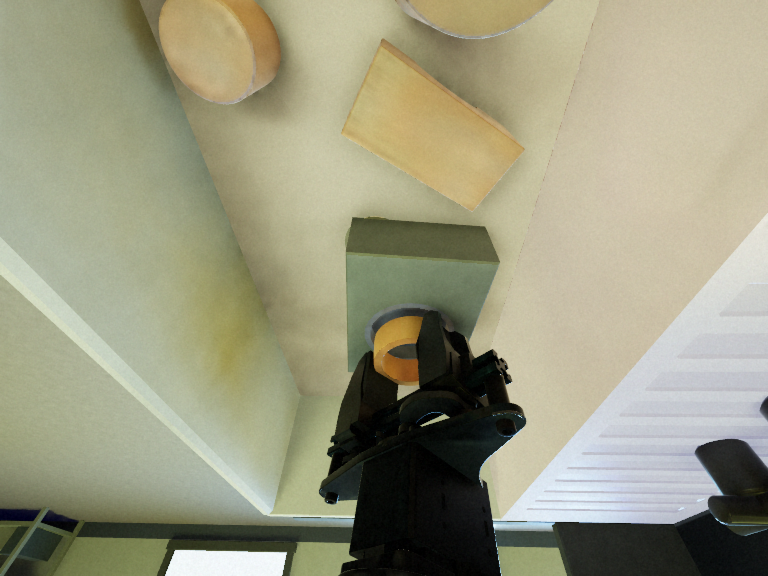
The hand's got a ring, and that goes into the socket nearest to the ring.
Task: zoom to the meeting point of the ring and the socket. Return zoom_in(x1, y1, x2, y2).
zoom_in(320, 280, 450, 410)
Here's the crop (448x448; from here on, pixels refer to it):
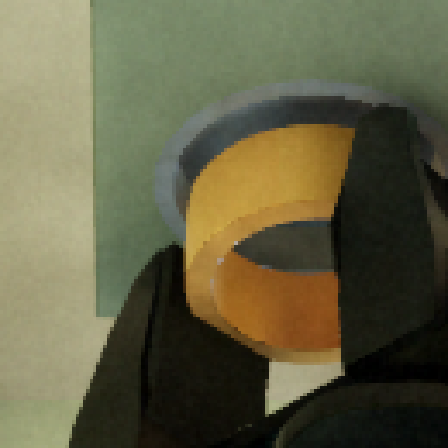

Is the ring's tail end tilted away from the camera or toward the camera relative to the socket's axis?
Toward

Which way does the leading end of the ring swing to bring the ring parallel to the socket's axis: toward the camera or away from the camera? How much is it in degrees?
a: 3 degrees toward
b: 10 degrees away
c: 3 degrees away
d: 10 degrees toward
a

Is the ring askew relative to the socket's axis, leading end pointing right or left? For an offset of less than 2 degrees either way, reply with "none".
none

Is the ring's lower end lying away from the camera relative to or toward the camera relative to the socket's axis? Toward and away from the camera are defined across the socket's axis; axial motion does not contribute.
Away

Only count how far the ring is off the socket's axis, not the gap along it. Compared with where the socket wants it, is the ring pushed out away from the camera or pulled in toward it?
Pushed out
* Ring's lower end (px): (310, 212)
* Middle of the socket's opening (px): (307, 190)
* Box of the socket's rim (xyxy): [172, 96, 443, 269]
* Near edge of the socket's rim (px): (302, 95)
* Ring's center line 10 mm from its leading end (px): (313, 260)
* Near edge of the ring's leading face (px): (305, 123)
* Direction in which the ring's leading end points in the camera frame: [0.01, -0.63, 0.78]
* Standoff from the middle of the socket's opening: 2.6 mm
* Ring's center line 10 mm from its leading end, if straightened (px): (312, 262)
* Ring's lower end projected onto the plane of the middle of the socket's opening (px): (309, 200)
